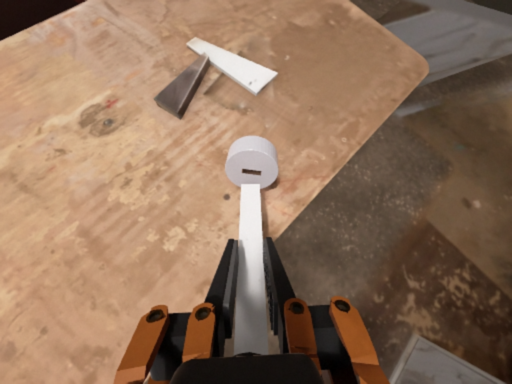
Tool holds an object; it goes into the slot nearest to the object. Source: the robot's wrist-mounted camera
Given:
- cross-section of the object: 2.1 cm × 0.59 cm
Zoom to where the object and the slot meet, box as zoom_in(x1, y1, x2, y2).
zoom_in(210, 150, 310, 250)
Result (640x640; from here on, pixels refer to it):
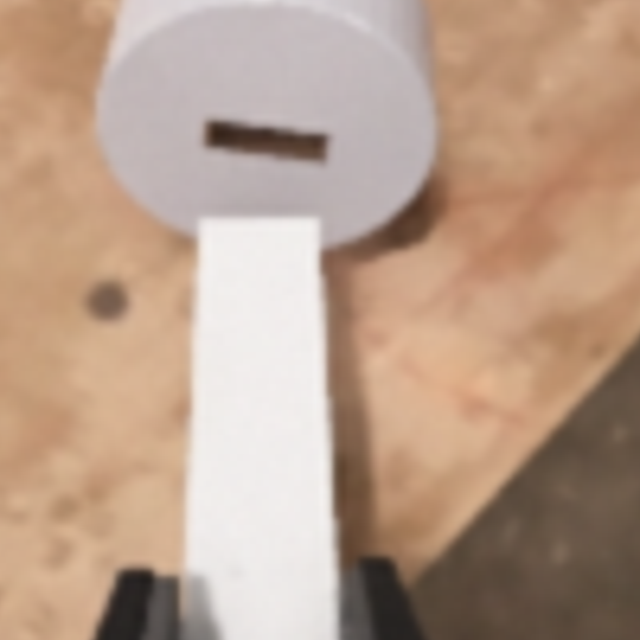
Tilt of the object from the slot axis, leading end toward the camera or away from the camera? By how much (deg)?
0°
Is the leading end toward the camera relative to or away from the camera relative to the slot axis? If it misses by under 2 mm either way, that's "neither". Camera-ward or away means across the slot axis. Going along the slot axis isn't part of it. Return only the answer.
neither
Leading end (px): [259, 229]
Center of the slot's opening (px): [266, 141]
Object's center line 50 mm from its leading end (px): [260, 471]
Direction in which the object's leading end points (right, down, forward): [-0.02, -0.75, 0.66]
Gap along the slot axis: 24 mm
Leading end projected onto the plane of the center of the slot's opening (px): [267, 139]
